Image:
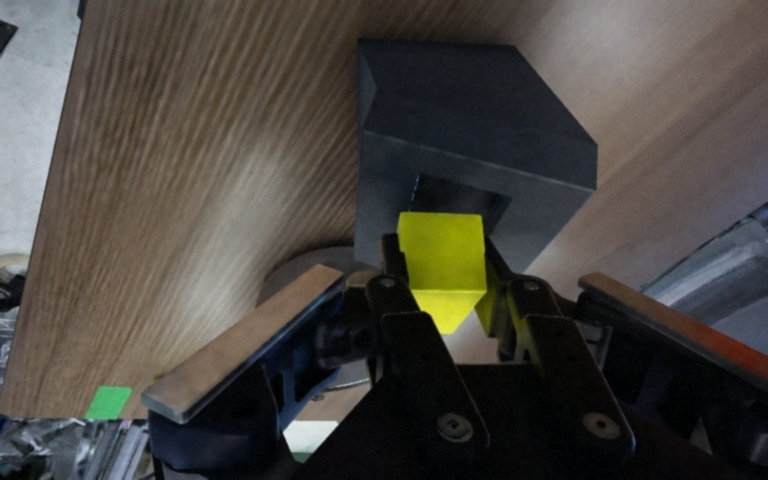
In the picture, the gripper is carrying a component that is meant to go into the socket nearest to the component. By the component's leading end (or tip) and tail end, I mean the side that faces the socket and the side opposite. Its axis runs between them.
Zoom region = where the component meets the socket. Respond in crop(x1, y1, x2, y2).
crop(320, 90, 600, 370)
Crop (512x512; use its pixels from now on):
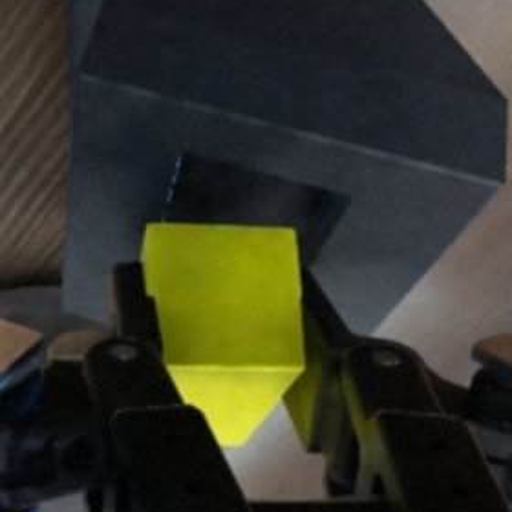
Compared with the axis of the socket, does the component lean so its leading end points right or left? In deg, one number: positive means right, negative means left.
-14
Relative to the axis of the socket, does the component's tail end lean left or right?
right
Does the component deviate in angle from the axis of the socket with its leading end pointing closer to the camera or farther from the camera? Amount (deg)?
closer, 4 degrees
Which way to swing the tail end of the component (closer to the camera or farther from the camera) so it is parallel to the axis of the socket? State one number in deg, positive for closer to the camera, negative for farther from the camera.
+4
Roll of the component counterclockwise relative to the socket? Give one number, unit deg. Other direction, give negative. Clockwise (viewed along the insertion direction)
+1
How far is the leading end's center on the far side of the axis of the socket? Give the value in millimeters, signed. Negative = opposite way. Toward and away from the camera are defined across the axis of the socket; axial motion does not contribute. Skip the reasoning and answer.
+0.4
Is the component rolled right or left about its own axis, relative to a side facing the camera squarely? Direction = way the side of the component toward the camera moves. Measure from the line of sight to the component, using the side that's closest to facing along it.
right
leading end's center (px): [198, 286]
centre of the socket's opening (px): [232, 254]
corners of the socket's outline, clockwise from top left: [181, 150], [354, 196], [270, 332], [142, 297]
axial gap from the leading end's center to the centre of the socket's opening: 9.9 mm
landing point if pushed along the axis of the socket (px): [206, 250]
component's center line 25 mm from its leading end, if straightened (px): [174, 387]
